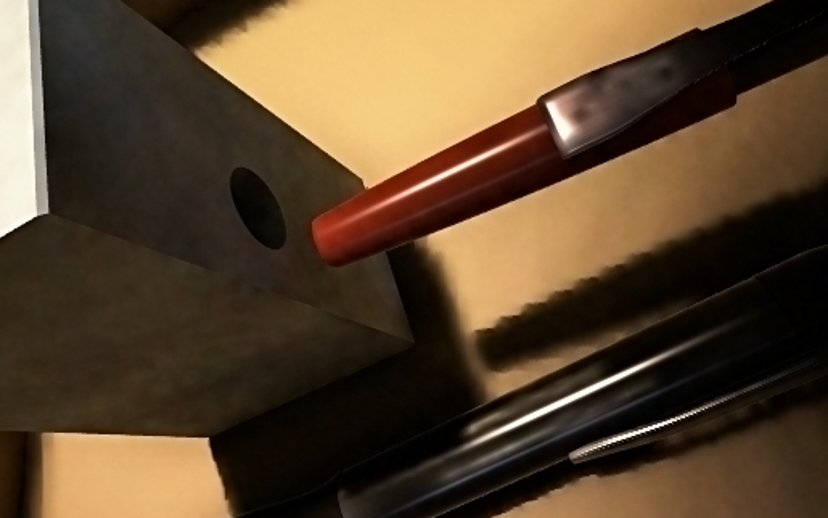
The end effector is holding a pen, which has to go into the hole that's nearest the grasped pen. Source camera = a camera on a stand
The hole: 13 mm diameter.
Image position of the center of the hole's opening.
[259, 207]
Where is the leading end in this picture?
[324, 244]
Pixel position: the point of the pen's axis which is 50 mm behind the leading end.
[671, 86]
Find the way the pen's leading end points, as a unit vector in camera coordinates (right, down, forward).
[-0.88, 0.42, 0.21]
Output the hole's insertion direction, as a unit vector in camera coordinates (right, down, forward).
[-0.86, 0.45, 0.24]
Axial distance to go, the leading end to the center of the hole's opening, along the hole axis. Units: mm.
6 mm
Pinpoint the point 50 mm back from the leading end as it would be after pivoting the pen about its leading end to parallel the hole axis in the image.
[666, 72]
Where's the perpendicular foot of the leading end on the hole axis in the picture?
[294, 189]
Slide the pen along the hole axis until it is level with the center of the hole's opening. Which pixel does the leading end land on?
[288, 262]
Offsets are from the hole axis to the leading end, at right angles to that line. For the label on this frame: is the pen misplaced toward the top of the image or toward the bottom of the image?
Bottom
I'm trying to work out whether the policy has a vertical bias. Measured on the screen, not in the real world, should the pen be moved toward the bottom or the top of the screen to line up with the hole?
Top
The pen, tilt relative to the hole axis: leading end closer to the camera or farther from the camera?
Closer
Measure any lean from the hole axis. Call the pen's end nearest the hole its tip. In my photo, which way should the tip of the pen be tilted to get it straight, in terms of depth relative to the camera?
Away from the camera
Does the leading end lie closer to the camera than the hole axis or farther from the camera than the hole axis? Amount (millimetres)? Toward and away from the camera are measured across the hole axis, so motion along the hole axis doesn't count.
0 mm
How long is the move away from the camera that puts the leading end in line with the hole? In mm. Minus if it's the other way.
0
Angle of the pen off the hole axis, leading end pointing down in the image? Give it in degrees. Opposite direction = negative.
-2.2
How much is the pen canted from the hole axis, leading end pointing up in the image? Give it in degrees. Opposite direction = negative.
+2.2
